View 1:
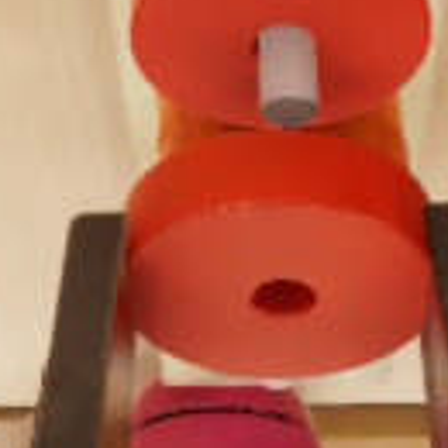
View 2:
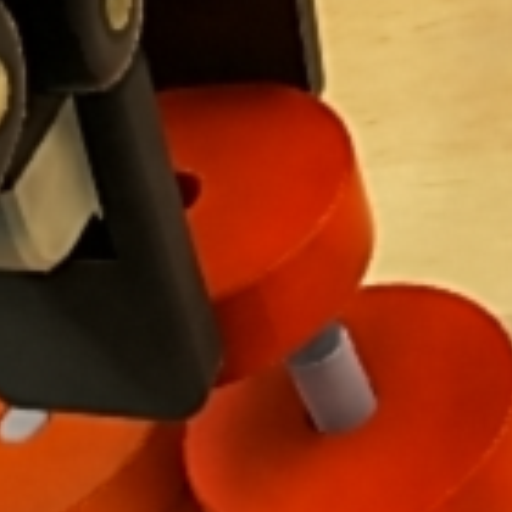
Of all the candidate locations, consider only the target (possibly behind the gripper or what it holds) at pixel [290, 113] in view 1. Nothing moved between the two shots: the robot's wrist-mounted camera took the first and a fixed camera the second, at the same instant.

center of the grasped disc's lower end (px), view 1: (276, 224)
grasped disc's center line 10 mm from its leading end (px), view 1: (278, 297)
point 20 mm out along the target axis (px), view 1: (296, 264)
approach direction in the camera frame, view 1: [0.02, -0.77, 0.64]
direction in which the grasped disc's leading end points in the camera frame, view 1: [0.04, -0.72, 0.70]
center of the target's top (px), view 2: (311, 340)
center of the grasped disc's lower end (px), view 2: (196, 269)
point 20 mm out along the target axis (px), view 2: (241, 189)
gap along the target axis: 9.2 mm
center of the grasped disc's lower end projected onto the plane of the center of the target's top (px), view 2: (229, 333)
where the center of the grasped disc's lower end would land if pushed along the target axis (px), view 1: (274, 159)
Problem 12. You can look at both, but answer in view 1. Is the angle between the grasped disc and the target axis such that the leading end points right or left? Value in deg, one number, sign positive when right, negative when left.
+1
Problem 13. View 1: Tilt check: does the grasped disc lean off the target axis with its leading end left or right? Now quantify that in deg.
1° right
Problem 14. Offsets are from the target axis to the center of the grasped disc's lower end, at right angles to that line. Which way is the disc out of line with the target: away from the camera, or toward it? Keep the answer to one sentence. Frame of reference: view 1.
It is out of line away from the camera.
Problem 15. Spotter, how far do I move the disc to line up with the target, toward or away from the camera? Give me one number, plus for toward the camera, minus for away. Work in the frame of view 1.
+9.8 mm
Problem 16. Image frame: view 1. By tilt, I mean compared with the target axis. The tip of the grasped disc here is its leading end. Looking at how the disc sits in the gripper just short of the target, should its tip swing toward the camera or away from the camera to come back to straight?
Its tip should swing 4° toward the camera.
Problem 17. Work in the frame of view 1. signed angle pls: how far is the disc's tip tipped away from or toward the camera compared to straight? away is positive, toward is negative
+4°
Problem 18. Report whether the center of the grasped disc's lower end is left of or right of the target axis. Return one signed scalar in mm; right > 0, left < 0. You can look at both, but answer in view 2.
-7.3
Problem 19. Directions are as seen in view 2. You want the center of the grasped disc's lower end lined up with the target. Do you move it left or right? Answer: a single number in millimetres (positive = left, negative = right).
-7.3
